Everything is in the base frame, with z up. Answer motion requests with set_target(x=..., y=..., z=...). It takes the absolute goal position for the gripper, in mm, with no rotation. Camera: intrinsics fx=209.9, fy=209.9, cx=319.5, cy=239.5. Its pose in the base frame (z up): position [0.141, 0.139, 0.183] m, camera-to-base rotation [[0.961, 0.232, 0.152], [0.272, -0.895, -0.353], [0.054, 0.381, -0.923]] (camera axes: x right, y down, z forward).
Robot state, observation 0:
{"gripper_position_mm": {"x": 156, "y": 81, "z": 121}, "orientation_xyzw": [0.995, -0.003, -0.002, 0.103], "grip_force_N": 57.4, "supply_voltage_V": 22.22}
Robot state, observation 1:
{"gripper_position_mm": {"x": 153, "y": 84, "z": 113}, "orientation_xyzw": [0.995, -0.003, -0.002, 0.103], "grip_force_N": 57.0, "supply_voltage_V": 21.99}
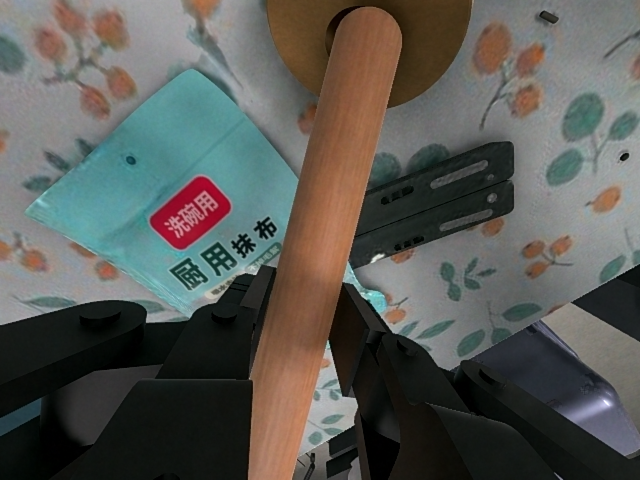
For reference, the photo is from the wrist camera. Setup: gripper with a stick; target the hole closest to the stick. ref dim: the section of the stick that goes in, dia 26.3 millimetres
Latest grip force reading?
57.0 N

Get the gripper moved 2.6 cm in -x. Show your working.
Now at {"x": 153, "y": 84, "z": 113}
Move by {"x": -26, "y": 0, "z": 0}
x: 153 - 26 = 127
y: 84 + 0 = 84
z: 113 + 0 = 113
=> set_target(x=127, y=84, z=113)
